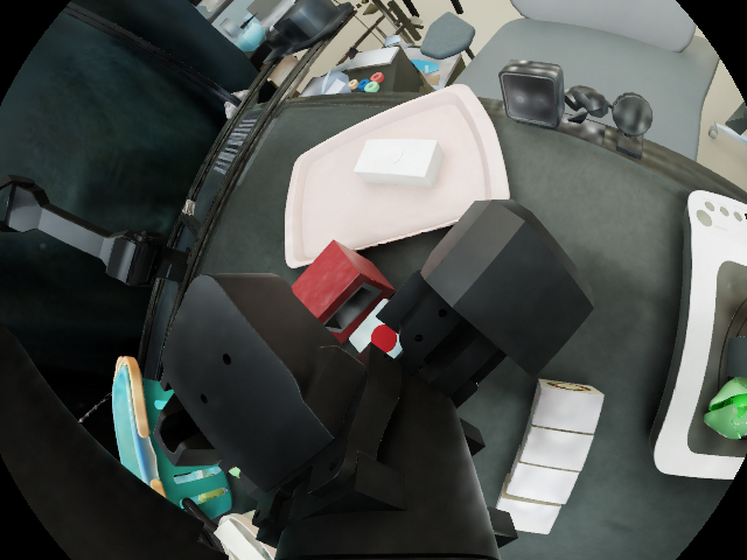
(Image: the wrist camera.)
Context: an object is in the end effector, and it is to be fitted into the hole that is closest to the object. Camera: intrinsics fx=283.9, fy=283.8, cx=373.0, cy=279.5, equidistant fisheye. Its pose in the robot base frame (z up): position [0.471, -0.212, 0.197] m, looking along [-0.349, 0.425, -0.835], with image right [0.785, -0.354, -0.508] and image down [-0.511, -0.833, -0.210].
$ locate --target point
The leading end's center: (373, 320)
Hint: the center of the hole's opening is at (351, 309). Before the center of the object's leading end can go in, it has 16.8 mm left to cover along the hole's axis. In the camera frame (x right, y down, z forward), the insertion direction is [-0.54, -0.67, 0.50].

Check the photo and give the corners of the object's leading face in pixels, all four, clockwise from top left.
(384, 297), (397, 301), (363, 339), (348, 338)

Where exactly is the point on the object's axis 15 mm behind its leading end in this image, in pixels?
(387, 335)

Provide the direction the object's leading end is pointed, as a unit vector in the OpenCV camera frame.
[-0.62, -0.62, 0.48]

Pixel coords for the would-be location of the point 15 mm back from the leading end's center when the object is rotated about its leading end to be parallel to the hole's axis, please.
(385, 336)

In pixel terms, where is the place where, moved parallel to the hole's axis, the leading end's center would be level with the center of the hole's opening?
(360, 302)

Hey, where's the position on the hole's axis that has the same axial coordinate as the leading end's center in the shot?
(363, 327)

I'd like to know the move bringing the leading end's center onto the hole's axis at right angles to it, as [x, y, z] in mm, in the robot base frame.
[-7.7, -2.1, 2.7]

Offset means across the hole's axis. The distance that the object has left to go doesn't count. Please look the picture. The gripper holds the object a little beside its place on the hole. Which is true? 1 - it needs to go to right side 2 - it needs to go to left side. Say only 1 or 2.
2

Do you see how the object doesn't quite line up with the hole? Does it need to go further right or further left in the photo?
It needs to go further left.

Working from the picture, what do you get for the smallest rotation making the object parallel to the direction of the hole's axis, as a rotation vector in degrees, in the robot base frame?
[-3, -1, -5]

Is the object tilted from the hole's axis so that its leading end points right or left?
left

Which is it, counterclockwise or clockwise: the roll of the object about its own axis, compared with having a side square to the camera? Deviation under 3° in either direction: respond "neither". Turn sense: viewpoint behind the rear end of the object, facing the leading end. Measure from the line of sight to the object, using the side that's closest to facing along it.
counterclockwise

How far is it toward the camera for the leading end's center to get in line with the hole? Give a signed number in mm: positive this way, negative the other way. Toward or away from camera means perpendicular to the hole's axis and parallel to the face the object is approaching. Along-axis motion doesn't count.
-0.5

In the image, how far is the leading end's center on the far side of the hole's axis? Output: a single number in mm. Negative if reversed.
-0.5
